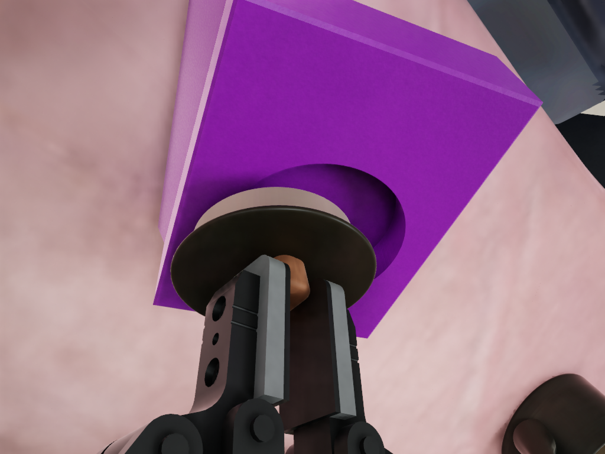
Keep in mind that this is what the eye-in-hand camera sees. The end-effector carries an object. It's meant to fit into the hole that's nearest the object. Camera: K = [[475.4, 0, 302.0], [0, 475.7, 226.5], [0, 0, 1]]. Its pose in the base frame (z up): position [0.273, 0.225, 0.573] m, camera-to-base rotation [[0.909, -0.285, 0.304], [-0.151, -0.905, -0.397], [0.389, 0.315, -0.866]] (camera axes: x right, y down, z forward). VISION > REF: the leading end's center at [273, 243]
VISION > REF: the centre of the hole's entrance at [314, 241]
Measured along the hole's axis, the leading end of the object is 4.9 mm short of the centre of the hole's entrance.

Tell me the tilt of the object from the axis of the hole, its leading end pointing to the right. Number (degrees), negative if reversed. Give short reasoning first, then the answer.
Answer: Leading end at [273, 243]
10 mm back along its center line: [274, 269]
If it were straight, that would be at [275, 266]
The difference has a component of 0.8 px to the left
At about 3.35 px/mm, that's 0.8 / 3.35 = 0.2 mm
Its tail end leans asin(0.2 / 10) = 1° that way, so its leading end points to the right
=> 1

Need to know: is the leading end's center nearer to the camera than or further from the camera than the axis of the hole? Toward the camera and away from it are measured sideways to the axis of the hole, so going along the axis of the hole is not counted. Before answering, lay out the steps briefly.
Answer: Leading end at [273, 243], hole at [314, 241]
Gap along the axis ≈ 4.9 mm
Pushed straight in, it lands at [273, 233]
Its miss has a component of 12.6 px nearer to the camera
Scale that way ≈ 2.25 px/mm
Offset = 12.6 / 2.25 = 5.6 mm
=> nearer

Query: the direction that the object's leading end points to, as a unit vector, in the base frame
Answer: [0.35, 0.43, -0.84]

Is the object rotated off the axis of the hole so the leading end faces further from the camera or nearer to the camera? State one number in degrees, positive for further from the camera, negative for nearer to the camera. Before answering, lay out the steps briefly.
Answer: If it were straight, the object would be seen about 43° from end-on
It's seen about 50° from end-on
Its tail end leans 50 - 43 = 7° further from the camera, so its leading end points nearer to the camera
=> -7

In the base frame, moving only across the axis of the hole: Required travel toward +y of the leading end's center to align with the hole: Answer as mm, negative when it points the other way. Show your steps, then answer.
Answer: Move to the right ≈ 13.0 mm, along [0.94, -0.06, 0.33]
Move further from the camera ≈ 5.6 mm, along [0.05, -0.95, -0.31]
y: 13.0 × -0.06 + 5.6 × -0.95 = -6.1 mm
=> -6.1

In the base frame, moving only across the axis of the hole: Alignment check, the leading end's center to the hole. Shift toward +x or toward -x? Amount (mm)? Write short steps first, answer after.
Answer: Move to the right ≈ 13.0 mm, along [0.94, -0.06, 0.33]
Move further from the camera ≈ 5.6 mm, along [0.05, -0.95, -0.31]
x: 13.0 × 0.94 + 5.6 × 0.05 = 12.5 mm
=> 12.5 mm +x

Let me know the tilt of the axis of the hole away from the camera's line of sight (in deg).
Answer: 44
